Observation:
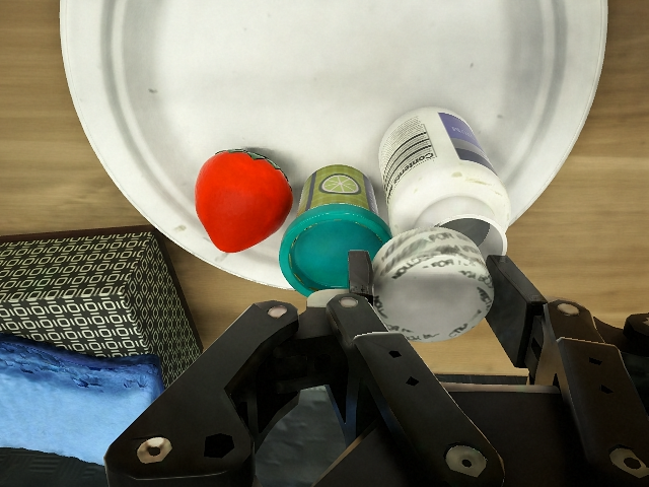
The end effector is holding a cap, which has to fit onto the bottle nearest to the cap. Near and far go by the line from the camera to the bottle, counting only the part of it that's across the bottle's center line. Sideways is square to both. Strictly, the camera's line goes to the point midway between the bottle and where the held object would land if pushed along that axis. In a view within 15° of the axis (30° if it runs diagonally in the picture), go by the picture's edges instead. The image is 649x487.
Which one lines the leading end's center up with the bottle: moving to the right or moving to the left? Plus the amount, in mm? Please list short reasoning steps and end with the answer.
Leading end at x=425, y=269, bottle at x=461, y=252
Gap along the axis ≈ 2.6 mm
Pushed straight on, it lands at x=424, y=264
Its miss has a component of 39.1 px to the left
Scale that way ≈ 2.91 px/mm
Offset = 39.1 / 2.91 = 13.4 mm
Answer: 13.4 mm right
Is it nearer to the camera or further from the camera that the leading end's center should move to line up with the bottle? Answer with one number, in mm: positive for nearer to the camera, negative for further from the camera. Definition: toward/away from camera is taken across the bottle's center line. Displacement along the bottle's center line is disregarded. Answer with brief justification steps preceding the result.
Leading end at x=425, y=269, bottle at x=461, y=252
Gap along the axis ≈ 2.6 mm
Pushed straight on, it lands at x=424, y=264
Its miss has a component of 2.2 px further from the camera
Scale that way ≈ 2.19 px/mm
Offset = 2.2 / 2.19 = 1.0 mm
Answer: +1.0
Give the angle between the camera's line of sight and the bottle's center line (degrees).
40
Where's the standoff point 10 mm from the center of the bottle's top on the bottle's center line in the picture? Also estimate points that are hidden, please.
x=468, y=270
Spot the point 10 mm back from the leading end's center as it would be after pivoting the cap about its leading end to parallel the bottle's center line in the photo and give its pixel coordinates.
x=430, y=288
